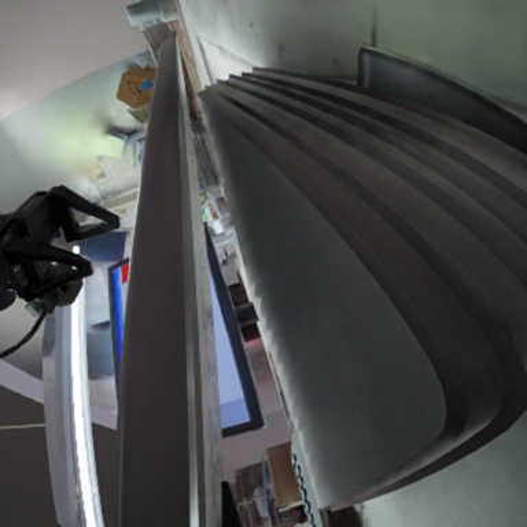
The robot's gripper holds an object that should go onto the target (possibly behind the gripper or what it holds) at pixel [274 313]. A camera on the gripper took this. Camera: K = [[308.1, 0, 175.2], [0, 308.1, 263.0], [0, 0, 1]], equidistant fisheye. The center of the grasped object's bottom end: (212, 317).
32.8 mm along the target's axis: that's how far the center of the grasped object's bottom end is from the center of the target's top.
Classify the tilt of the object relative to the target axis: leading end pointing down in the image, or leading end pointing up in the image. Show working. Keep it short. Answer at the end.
Leading end at (212, 317)
10 mm back along its center line: (192, 319)
If it were straight, that would be at (192, 322)
The difference has a component of 3.9 px up in the image
At about 1.98 px/mm, that's 3.9 / 1.98 = 2.0 mm
Its tail end leans asin(2.0 / 10) = 12° that way, so its leading end points down in the image
Answer: Down
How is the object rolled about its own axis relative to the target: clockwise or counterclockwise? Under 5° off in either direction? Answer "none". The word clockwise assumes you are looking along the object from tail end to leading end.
Clockwise
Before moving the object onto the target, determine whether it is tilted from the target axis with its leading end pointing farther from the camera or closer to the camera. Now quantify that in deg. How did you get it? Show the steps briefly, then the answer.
If it were straight, the object would be seen about 94° from end-on
It's seen about 91° from end-on
Its tail end leans 94 - 91 = 3° closer to the camera, so its leading end points farther from the camera
Answer: Farther, 3°
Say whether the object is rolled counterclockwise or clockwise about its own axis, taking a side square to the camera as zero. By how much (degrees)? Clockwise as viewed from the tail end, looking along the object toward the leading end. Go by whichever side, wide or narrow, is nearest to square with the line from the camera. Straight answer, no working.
Counterclockwise, 28°
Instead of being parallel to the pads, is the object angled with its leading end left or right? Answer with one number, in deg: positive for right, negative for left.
90
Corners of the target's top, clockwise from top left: (193, 92), (473, 425), (318, 512), (252, 301)
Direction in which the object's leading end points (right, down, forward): [0.99, -0.10, -0.11]
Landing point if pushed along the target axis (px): (274, 297)
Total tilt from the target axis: 12°
